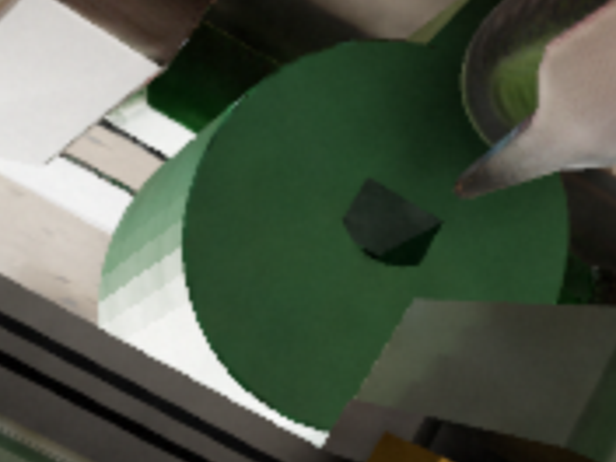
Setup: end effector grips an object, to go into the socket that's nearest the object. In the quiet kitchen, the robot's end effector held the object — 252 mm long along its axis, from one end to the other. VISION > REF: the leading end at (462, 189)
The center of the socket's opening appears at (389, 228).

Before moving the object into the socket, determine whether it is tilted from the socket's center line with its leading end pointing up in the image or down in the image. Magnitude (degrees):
0°

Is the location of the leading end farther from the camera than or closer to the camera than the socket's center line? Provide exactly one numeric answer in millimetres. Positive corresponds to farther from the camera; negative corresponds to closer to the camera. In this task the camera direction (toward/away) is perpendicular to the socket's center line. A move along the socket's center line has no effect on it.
4.7
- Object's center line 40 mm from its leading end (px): (586, 121)
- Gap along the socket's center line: 18.3 mm
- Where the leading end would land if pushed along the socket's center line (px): (416, 214)
